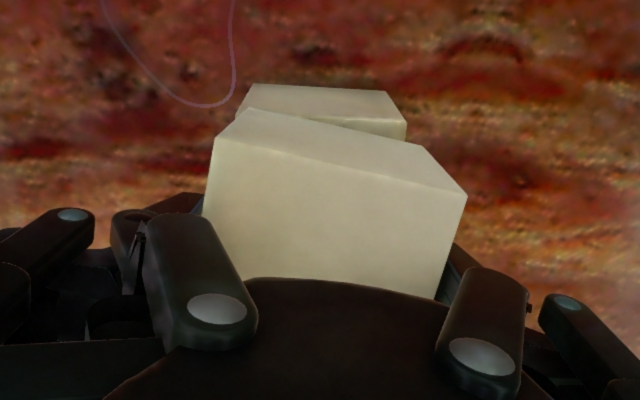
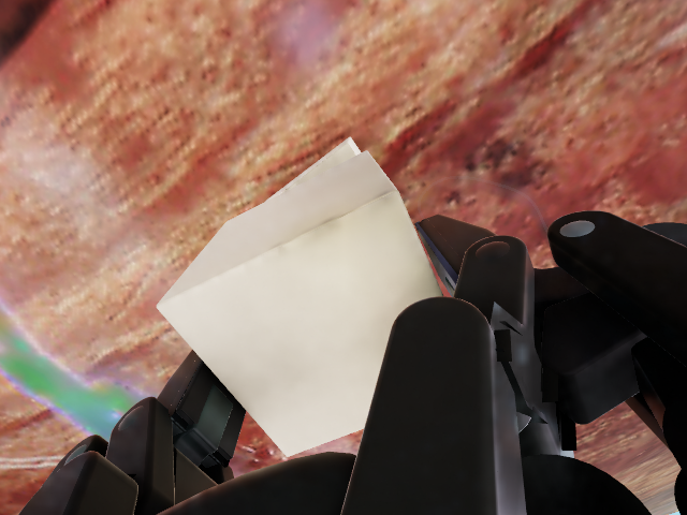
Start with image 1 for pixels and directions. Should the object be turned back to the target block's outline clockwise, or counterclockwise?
counterclockwise

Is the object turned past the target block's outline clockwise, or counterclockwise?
clockwise

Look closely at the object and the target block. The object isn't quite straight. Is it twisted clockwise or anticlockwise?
clockwise

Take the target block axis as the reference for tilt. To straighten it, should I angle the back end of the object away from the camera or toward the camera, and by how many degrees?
Away from the camera, 5 degrees

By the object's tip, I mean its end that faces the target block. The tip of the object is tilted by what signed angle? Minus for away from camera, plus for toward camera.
-5°
